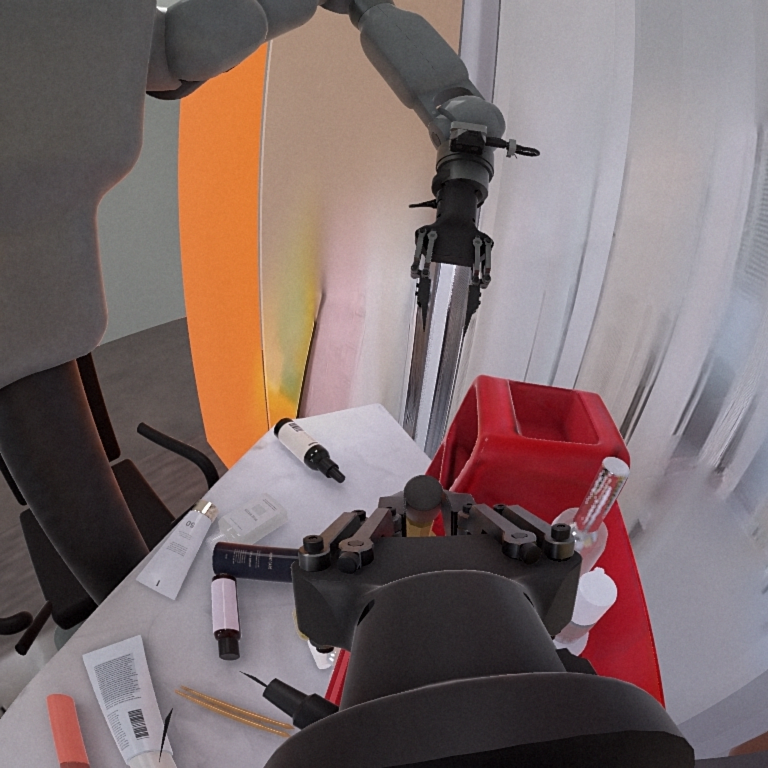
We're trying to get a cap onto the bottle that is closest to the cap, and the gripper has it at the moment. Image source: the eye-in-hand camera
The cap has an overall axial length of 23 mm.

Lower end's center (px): (422, 506)
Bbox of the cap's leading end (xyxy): [403, 489, 440, 523]
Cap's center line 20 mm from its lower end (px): (423, 494)
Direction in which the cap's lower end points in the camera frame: [0.06, 0.62, 0.79]
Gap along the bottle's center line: 6.7 mm
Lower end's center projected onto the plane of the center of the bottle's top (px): (420, 514)
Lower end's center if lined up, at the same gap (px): (421, 509)
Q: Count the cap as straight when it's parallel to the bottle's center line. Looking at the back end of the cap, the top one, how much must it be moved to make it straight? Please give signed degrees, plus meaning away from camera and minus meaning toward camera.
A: +24°
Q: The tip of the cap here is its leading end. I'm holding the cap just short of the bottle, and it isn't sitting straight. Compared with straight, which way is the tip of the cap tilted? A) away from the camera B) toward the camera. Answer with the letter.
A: A
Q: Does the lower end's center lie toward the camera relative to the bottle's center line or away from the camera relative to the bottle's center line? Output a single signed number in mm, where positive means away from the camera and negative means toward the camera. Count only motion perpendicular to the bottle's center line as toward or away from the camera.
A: 2.8
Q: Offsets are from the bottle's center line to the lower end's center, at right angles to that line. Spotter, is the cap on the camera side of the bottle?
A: No
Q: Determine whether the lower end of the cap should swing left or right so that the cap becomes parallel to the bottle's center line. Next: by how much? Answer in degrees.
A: Left, 2°
